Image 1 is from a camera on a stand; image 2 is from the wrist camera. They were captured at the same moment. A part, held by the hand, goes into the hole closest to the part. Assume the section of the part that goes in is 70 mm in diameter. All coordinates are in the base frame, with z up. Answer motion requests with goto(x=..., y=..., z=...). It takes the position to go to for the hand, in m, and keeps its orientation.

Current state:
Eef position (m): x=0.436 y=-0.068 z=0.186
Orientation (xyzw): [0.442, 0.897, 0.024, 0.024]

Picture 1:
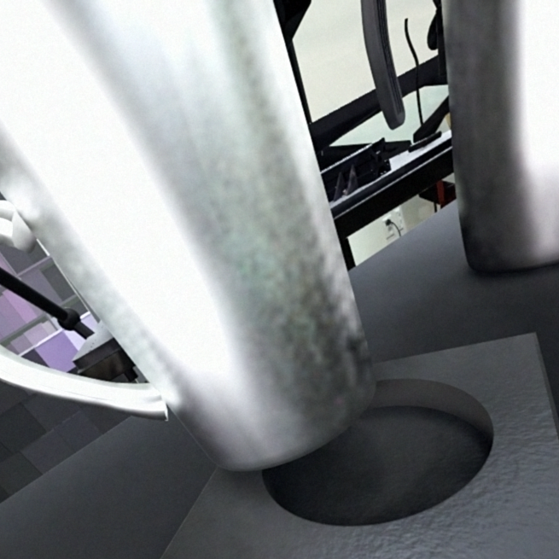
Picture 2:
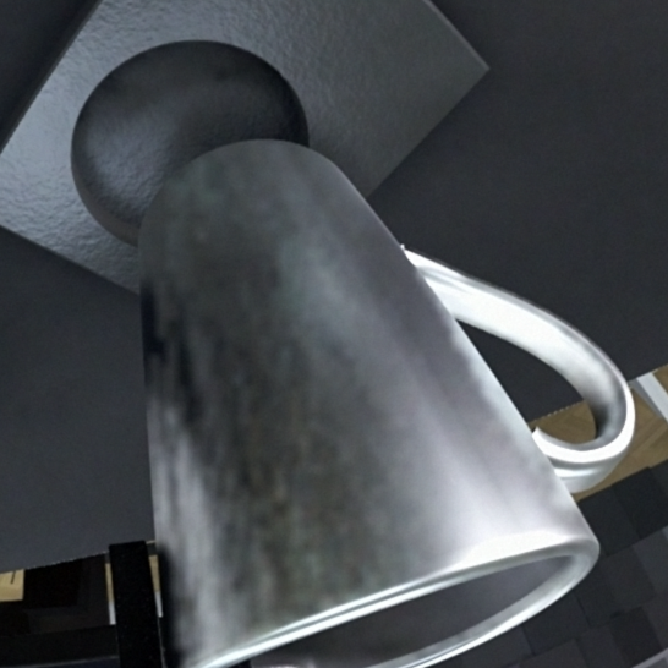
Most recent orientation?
[0.442, 0.897, 0.024, 0.024]
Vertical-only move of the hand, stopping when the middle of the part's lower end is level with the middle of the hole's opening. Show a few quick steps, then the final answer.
Now at x=0.436 y=-0.068 z=0.186
Move by x=0.000 y=0.000 z=-0.008
x: 0.436 + 0.000 = 0.436
y: -0.068 + 0.000 = -0.068
z: 0.186 - 0.008 = 0.178
=> goto(x=0.436, y=-0.068, z=0.178)
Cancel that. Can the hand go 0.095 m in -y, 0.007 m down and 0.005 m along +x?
goto(x=0.441, y=-0.163, z=0.179)
